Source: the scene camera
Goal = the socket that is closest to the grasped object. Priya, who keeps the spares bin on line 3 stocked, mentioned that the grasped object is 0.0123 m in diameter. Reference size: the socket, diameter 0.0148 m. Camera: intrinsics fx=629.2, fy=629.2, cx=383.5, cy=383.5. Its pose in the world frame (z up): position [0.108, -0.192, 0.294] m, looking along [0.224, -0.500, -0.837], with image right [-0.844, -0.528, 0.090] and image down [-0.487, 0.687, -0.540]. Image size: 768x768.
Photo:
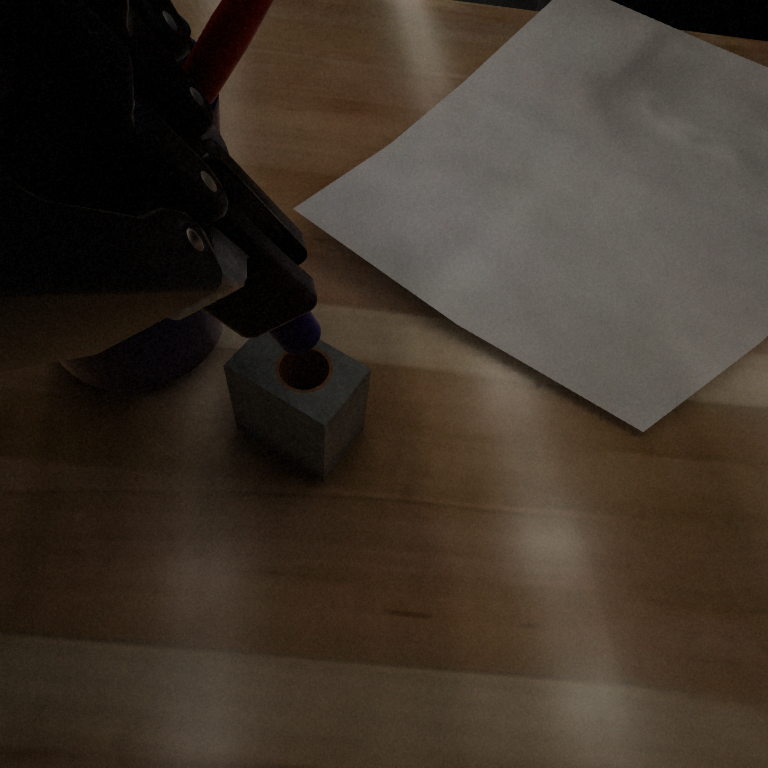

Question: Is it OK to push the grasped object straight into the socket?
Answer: Not yet. Tilt the grasped object's tail end 22° right and 3° away from the camera, pivoting on its leading end. Then push it straight in.
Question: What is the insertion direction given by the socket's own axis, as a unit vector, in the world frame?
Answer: [0.00, 0.00, -1.00]
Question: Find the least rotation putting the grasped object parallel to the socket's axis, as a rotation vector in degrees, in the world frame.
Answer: [15, -16, 0]
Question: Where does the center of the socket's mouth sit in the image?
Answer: (304, 368)
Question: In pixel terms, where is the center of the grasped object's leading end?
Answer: (301, 336)
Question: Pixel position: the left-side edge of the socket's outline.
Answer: (278, 369)
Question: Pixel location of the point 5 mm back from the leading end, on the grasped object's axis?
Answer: (293, 326)
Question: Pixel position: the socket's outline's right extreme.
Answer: (329, 367)
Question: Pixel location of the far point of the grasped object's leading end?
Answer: (300, 318)
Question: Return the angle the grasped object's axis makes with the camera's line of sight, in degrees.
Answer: 40°
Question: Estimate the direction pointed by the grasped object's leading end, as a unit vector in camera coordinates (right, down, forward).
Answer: [0.28, 0.45, 0.85]
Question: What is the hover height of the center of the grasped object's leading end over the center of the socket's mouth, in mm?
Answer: 15.8 mm
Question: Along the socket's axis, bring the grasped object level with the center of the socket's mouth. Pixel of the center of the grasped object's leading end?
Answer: (302, 368)
